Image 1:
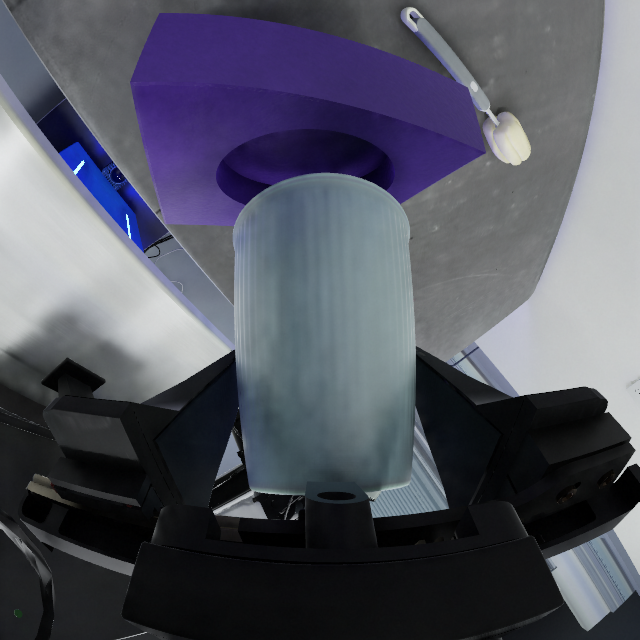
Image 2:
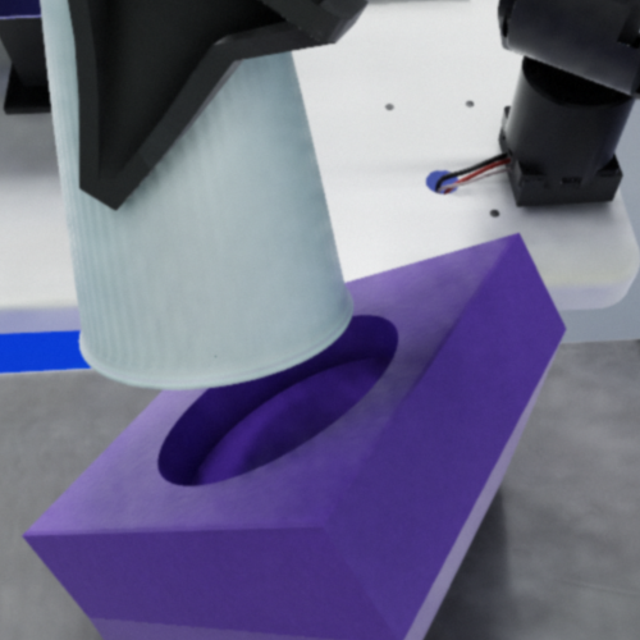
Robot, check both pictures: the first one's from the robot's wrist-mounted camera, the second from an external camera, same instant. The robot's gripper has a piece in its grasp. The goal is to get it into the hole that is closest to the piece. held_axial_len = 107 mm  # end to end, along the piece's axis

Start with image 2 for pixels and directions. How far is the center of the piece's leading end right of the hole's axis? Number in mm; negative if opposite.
-2.7
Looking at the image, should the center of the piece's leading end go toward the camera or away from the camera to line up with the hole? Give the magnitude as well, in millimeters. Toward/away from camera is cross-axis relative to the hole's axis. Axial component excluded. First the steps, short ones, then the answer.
Image 2: leading end at (217, 320), hole at (274, 393)
Image 1: leading end at (320, 242), hole at (304, 181)
Let g be the gap along the axis, d the offset away from image 2's camera, and s the offset to the right in image 2
s ≈ -2.7 mm
In image 2 it looks 28.4 mm out along the axis: 0.93 g + 0.36 d = 28.4
In image 1 it looks 7.3 mm across the axis (right is positive): -0.85 d - 0.52 s = 7.3
Solving: g = 33.2 mm, d = -6.9 mm
=> away, 6.9 mm
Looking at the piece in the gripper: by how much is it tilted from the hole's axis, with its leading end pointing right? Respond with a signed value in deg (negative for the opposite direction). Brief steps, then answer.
Leading end at (217, 320)
50 mm back along its center line: (189, 161)
If it were straight, that would be at (126, 179)
The difference has a component of 61.7 px right
At about 3.52 px/mm, that's 61.7 / 3.52 = 17.5 mm
Its tail end leans asin(17.5 / 50) = 20° that way, so its leading end points left
=> -20
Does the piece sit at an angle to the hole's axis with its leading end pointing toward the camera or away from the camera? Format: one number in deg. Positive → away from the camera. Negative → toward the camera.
13
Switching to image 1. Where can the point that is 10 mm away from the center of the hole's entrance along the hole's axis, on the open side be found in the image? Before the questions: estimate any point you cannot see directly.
(304, 198)
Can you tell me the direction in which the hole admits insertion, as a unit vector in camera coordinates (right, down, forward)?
[-0.02, -1.00, 0.05]
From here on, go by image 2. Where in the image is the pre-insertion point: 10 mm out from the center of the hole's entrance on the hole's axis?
(258, 369)
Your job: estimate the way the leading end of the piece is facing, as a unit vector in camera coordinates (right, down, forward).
[0.13, 0.87, 0.48]
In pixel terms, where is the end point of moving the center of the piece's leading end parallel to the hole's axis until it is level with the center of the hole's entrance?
(271, 404)
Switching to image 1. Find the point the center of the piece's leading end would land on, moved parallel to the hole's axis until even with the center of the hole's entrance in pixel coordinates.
(319, 179)
